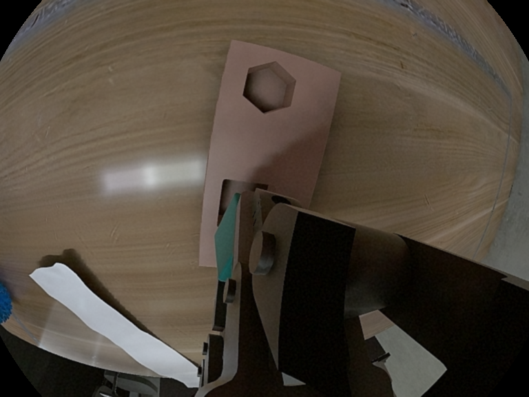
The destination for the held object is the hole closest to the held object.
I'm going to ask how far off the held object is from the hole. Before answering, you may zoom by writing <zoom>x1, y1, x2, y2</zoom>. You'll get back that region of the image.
<zoom>180, 160, 300, 280</zoom>
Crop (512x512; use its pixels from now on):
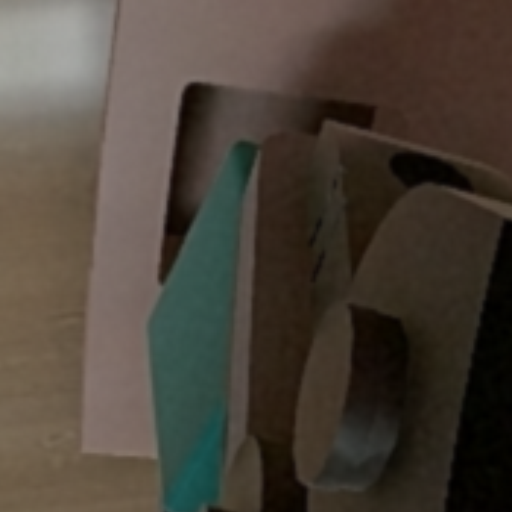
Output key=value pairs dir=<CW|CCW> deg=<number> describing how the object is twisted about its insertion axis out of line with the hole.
dir=CW deg=13
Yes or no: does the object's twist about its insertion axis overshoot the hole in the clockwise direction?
Yes
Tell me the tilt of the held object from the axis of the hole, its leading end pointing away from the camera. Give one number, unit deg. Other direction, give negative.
-12
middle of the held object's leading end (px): (300, 264)
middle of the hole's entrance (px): (281, 201)
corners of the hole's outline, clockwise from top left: (183, 80), (412, 110), (366, 305), (156, 287)
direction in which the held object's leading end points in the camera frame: [-0.24, -0.55, 0.80]
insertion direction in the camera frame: [-0.21, -0.38, 0.90]
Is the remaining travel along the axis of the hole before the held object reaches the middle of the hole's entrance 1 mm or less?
no
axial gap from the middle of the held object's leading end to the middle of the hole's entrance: 16.1 mm
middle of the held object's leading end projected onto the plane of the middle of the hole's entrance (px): (281, 202)
